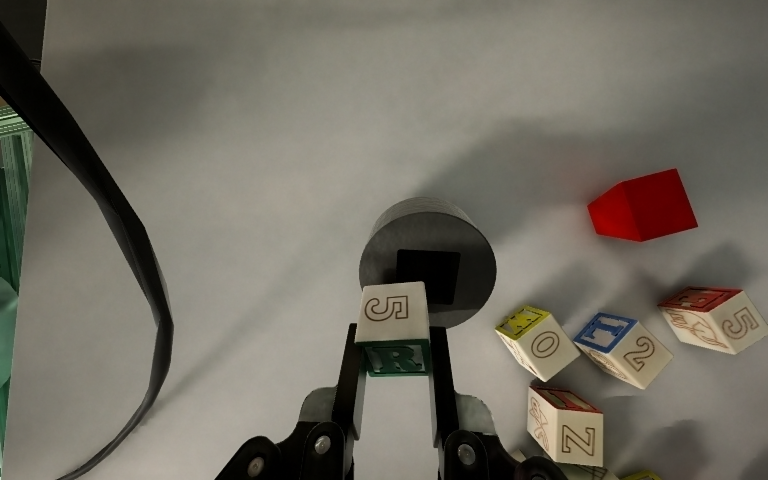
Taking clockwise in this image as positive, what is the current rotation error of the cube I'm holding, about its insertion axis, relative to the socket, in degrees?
-11°

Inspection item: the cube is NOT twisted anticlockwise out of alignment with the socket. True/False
False

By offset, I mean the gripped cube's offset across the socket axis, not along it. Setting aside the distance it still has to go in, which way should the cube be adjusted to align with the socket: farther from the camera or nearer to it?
Nearer

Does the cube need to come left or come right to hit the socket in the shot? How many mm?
Right, 15.5 mm

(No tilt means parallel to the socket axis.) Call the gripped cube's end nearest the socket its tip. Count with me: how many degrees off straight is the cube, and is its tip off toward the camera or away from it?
15 degrees, toward the camera.

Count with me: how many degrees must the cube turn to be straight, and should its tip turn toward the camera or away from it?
15 degrees, away from the camera.

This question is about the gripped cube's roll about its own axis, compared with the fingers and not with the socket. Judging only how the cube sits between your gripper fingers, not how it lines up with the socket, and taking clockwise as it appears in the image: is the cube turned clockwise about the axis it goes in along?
No
